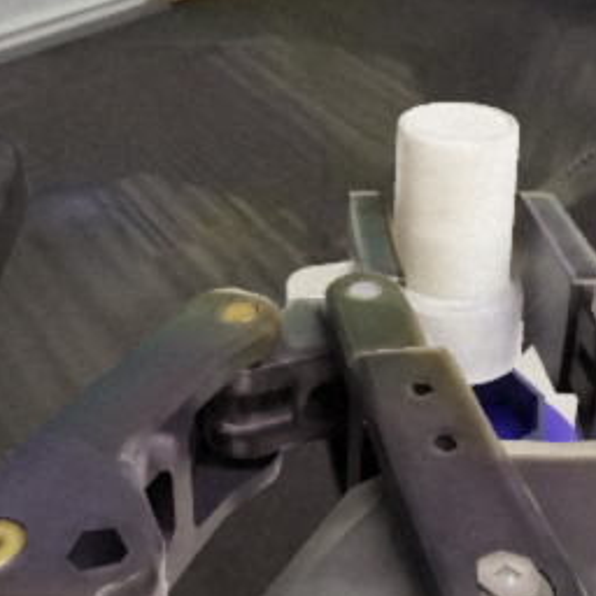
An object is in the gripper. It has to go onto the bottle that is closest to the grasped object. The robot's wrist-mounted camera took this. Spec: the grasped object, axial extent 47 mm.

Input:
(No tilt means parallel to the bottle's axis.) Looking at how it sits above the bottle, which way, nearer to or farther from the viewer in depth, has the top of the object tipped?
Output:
Away from the viewer

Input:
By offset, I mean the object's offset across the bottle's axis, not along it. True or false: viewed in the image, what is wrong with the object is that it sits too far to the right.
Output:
False

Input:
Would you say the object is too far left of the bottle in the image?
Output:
Yes

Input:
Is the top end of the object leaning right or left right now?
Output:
Left

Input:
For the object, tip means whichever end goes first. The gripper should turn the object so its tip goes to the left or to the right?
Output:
So the tip goes to the left.
